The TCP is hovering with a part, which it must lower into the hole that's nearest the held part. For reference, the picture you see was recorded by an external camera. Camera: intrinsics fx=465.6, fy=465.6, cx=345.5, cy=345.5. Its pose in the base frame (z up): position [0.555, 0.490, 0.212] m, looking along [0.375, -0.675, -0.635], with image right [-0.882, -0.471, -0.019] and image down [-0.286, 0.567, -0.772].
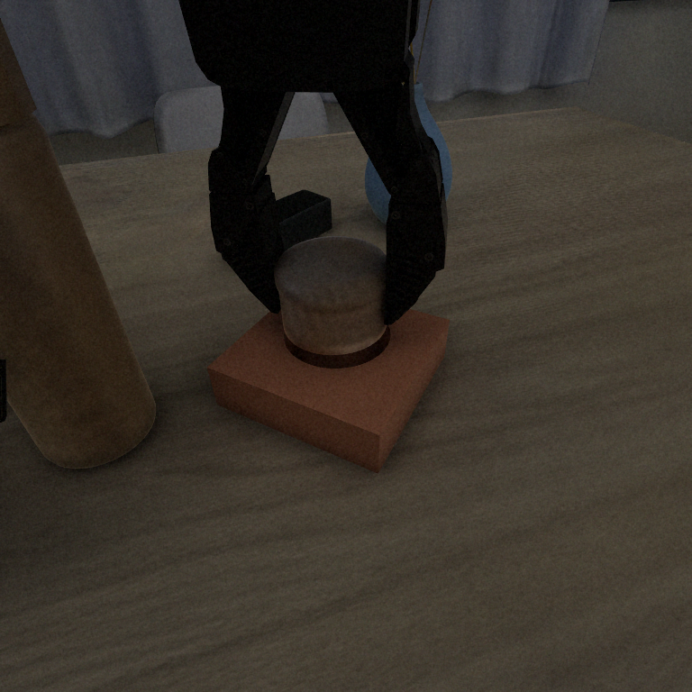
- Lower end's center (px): (335, 322)
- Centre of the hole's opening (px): (337, 332)
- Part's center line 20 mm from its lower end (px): (333, 295)
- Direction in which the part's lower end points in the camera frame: [0.03, 0.76, 0.65]
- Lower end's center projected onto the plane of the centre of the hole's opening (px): (335, 331)
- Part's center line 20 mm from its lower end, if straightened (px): (334, 295)
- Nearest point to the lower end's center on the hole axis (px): (336, 323)
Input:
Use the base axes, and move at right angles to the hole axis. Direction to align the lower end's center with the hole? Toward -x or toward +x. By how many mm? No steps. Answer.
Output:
1 mm -x
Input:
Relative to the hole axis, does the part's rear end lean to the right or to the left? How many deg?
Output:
1 deg left
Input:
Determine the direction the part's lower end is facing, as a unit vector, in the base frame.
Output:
[0.00, -0.02, -1.00]
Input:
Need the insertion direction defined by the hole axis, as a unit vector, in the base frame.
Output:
[0.00, 0.00, -1.00]
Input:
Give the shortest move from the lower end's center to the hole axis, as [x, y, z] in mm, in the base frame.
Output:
[-1.3, 0.6, 0.0]
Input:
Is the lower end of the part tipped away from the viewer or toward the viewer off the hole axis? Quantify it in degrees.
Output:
1 deg away
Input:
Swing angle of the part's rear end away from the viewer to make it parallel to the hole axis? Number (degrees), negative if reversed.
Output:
1
